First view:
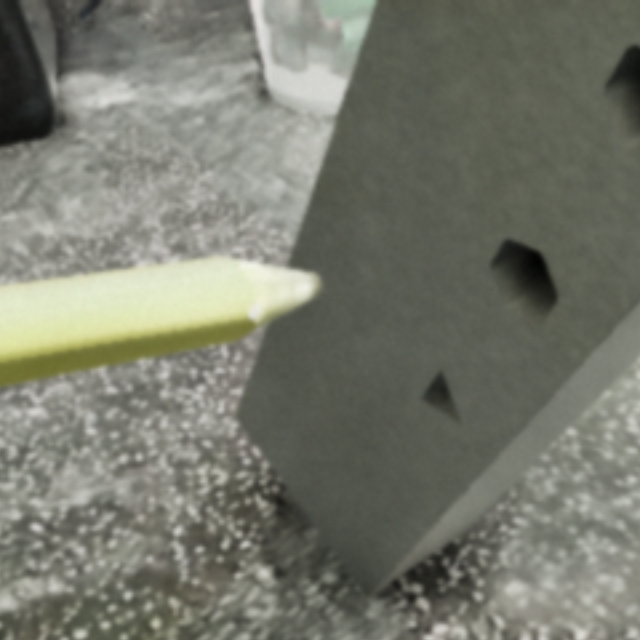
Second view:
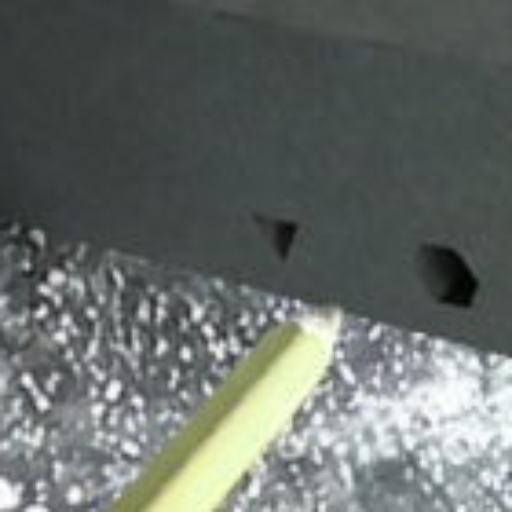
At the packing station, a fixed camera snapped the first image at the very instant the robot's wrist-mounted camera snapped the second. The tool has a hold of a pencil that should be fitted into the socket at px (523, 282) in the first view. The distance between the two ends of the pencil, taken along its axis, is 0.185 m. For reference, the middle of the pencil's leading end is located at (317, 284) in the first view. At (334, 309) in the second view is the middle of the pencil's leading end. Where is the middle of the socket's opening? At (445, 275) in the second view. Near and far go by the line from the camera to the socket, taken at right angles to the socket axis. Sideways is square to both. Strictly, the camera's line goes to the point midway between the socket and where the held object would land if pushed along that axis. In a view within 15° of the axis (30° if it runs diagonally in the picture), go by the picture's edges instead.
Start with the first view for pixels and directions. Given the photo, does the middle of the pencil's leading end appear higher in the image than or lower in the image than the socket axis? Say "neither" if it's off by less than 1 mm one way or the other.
Higher
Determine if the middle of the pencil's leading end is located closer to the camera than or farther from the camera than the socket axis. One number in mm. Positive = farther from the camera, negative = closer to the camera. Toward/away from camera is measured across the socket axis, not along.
3
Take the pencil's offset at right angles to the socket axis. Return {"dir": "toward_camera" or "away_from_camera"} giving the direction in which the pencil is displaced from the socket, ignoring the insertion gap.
{"dir": "away_from_camera"}
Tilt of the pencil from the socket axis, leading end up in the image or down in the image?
Down
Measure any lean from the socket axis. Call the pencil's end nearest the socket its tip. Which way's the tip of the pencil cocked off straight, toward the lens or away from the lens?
Away
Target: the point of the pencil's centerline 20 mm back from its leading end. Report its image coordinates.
(149, 311)
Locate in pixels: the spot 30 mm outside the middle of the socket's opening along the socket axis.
(316, 397)
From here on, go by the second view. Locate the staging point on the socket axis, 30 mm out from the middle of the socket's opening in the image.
(307, 414)
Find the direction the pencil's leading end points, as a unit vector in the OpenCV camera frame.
[0.32, -0.46, 0.83]
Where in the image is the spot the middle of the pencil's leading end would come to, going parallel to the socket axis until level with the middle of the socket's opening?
(438, 209)
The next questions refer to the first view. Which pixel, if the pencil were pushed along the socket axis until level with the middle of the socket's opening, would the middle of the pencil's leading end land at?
(470, 208)
